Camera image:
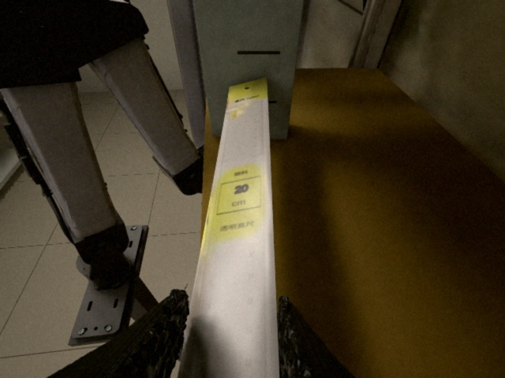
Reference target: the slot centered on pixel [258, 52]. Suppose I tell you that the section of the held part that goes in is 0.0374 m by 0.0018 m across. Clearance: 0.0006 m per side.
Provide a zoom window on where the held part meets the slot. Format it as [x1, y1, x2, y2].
[150, 20, 300, 170]
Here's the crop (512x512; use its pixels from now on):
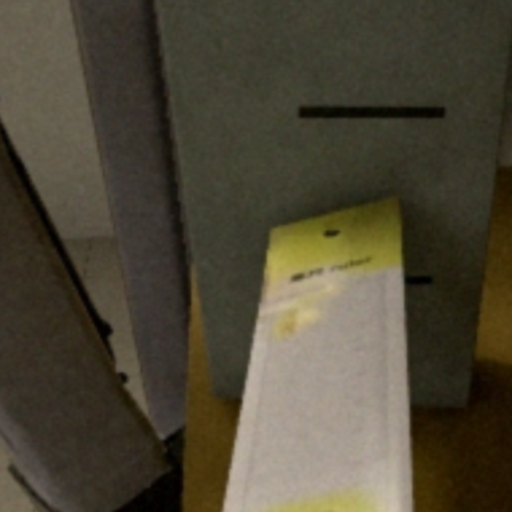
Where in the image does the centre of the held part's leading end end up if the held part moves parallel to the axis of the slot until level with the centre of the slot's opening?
(334, 210)
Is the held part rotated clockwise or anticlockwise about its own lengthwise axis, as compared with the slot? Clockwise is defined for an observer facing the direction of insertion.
Anticlockwise
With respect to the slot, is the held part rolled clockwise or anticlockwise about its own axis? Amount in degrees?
Anticlockwise, 15°
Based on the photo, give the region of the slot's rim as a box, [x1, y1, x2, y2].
[298, 105, 444, 118]
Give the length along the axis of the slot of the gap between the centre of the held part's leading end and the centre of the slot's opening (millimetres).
2.5 mm
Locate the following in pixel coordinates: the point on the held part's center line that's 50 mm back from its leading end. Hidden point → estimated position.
(327, 303)
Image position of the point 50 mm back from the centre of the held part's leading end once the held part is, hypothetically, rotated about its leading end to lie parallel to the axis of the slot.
(328, 302)
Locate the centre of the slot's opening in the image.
(371, 111)
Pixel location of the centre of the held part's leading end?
(334, 214)
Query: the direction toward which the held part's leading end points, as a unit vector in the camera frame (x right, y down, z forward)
[0.02, -0.73, 0.68]
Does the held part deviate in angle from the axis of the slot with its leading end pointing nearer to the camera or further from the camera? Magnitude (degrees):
0°
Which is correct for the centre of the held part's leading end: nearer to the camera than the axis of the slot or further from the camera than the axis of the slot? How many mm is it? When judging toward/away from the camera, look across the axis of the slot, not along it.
Further, 26.3 mm
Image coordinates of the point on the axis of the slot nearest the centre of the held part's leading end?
(371, 115)
